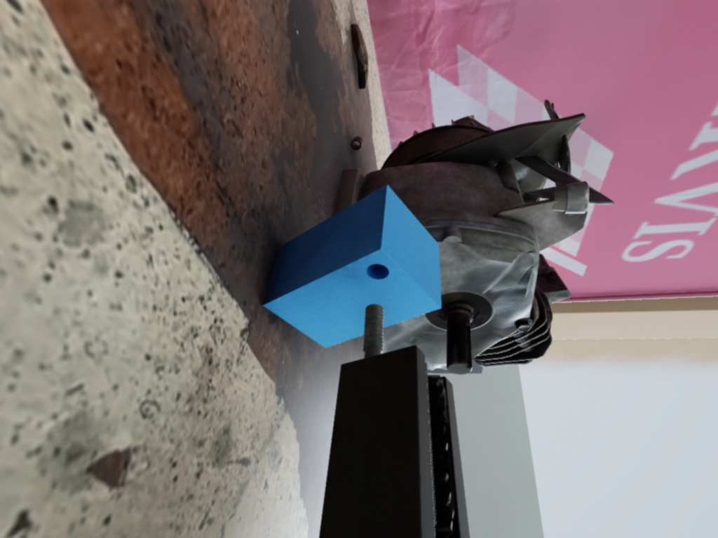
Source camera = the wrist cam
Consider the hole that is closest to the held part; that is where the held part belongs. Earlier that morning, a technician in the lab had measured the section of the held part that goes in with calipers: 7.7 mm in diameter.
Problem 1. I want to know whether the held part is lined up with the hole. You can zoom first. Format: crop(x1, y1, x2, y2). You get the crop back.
crop(290, 230, 430, 370)
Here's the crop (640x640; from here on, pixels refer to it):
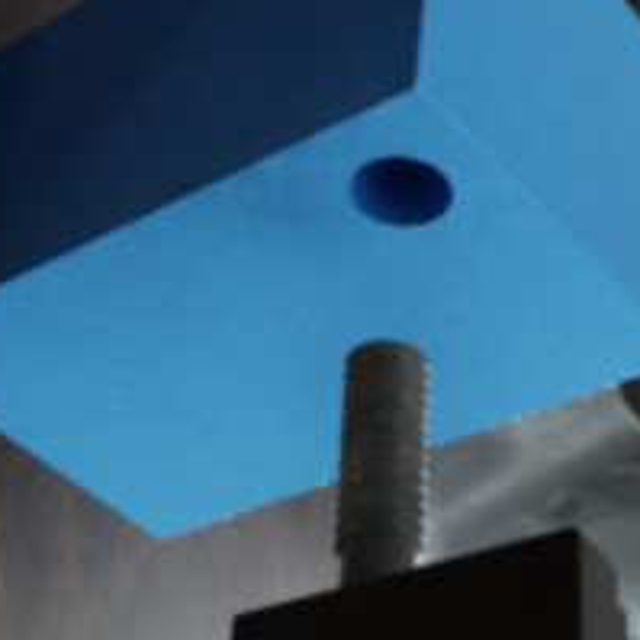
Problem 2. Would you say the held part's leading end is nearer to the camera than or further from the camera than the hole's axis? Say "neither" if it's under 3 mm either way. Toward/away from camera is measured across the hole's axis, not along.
Further
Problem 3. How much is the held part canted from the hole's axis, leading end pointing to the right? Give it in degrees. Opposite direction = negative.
-2
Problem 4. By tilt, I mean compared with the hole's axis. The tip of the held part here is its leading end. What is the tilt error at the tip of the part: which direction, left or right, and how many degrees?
Left, 2°
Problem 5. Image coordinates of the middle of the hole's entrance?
(400, 192)
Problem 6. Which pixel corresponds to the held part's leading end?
(387, 365)
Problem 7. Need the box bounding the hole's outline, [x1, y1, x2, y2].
[347, 156, 453, 226]
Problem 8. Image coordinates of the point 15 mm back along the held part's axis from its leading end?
(381, 506)
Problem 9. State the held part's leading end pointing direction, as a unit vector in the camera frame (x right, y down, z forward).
[0.06, -0.74, 0.67]
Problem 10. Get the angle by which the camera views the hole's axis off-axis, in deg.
49
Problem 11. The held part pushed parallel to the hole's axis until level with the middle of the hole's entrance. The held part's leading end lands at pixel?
(398, 251)
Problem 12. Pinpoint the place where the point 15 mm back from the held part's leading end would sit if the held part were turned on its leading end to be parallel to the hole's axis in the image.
(373, 507)
